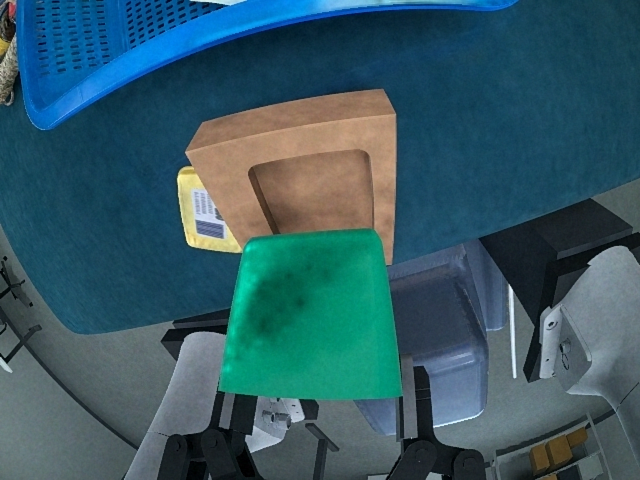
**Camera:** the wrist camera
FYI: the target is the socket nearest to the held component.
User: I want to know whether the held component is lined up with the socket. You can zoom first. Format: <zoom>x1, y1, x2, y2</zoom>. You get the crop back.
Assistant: <zoom>160, 30, 510, 380</zoom>
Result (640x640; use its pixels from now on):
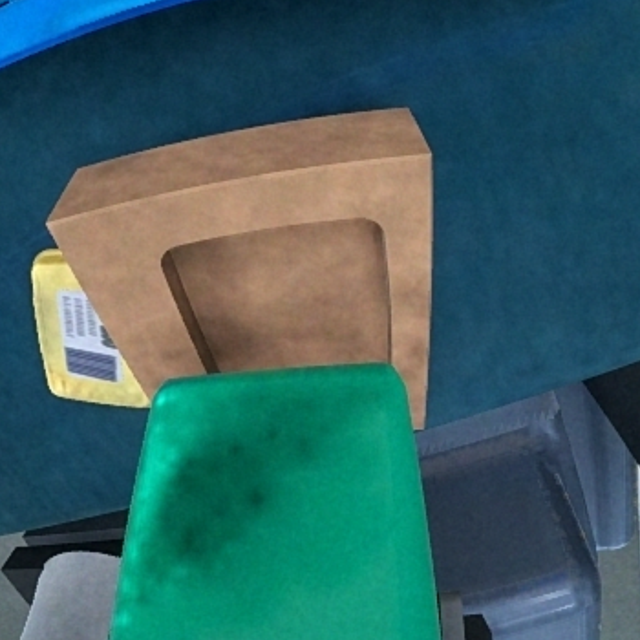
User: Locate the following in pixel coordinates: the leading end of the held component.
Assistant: (296, 428)
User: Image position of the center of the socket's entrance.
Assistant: (290, 331)
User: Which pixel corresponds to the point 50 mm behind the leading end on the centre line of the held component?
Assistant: (294, 609)
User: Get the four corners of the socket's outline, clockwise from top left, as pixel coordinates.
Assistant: (151, 249), (385, 213), (393, 394), (225, 413)
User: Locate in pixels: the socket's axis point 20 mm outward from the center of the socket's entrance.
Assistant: (291, 383)
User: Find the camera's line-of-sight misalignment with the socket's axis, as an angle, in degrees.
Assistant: 46.1°
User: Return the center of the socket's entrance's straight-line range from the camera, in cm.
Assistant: 16.0 cm
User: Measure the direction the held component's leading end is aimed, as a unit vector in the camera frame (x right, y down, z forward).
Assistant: [0.01, -0.87, 0.49]
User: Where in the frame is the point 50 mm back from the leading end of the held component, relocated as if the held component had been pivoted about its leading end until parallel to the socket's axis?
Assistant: (300, 604)
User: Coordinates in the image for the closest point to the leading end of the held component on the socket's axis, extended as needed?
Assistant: (291, 411)
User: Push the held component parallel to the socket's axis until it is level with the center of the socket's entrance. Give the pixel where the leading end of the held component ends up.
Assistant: (295, 350)
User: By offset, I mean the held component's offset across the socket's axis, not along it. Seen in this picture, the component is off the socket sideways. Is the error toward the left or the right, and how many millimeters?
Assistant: Toward the right, 1.4 mm
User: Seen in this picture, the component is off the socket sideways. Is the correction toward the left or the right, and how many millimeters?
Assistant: Toward the left, 1.4 mm
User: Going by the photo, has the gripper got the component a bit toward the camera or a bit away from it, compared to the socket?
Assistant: A bit away from the camera, 8.4 mm.
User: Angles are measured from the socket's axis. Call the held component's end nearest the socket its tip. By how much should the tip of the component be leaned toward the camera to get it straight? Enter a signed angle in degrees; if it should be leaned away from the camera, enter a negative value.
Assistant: -9.0°
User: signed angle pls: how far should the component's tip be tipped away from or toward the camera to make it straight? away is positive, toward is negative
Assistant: +9.0°
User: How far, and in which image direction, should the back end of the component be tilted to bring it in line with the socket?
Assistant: 1.8° to the right
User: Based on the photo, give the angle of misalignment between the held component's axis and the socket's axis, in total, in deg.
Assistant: 9.1°
